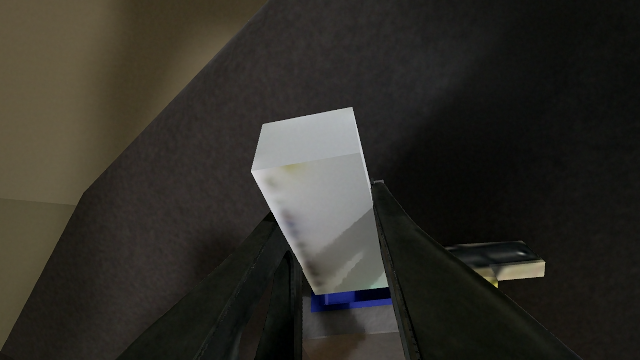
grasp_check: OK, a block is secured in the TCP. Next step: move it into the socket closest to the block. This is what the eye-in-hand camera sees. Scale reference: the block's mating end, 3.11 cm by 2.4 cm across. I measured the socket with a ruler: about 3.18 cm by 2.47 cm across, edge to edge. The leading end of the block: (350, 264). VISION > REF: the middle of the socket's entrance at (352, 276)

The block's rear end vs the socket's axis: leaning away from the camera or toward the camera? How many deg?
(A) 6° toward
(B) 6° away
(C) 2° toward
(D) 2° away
C

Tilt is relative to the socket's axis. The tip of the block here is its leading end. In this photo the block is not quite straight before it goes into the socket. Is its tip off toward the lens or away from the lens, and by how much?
Away from the lens, 2°

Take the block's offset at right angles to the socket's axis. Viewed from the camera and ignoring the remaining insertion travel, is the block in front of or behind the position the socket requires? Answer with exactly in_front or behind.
in_front

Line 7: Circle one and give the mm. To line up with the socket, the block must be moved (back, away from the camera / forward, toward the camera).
Back, away from the camera, 4 mm
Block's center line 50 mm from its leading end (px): (328, 176)
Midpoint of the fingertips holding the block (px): (332, 203)
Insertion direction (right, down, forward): [0.21, 0.75, 0.63]

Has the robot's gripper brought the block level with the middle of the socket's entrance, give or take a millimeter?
No
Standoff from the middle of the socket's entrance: 16 mm
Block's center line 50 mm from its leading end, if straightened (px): (326, 173)
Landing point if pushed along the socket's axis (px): (355, 283)
